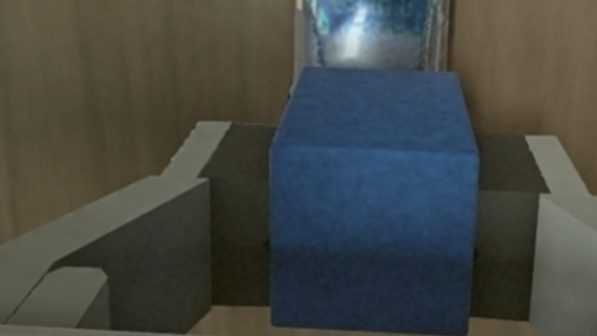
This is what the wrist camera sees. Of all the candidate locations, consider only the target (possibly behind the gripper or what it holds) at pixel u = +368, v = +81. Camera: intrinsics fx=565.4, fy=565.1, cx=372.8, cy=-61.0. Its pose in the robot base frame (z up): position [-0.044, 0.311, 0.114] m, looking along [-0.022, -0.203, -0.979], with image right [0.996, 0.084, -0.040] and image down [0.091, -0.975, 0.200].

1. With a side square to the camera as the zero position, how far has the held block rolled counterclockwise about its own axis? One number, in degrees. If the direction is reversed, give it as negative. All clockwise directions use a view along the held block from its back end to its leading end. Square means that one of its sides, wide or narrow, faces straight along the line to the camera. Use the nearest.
1
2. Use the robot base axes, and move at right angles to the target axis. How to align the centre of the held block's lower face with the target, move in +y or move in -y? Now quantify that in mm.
+y, 6.0 mm
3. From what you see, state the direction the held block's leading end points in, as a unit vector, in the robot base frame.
[0.00, -0.03, -1.00]
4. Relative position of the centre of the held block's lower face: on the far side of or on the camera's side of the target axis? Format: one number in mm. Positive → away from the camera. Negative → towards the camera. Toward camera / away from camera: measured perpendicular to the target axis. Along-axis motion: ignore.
6.0
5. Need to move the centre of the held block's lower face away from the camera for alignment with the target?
no
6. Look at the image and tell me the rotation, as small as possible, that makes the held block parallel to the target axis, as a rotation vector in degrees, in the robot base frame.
[2, 0, 0]
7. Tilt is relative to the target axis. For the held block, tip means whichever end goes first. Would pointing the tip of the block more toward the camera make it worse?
No
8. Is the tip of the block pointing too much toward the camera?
No
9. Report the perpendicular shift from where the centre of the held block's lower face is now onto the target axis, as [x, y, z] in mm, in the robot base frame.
[-2.3, 6.0, 0.0]
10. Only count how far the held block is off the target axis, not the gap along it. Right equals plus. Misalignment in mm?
2.3 mm
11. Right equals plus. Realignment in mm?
-2.3 mm
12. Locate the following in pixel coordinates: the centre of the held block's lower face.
(376, 139)
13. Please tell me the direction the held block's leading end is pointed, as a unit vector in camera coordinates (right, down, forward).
[0.03, -0.17, 0.98]
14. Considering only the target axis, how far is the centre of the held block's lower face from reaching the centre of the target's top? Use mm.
8.5 mm
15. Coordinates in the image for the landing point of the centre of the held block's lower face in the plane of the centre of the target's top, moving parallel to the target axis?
(378, 113)
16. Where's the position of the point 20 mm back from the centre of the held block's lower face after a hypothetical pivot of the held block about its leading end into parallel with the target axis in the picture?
(371, 223)
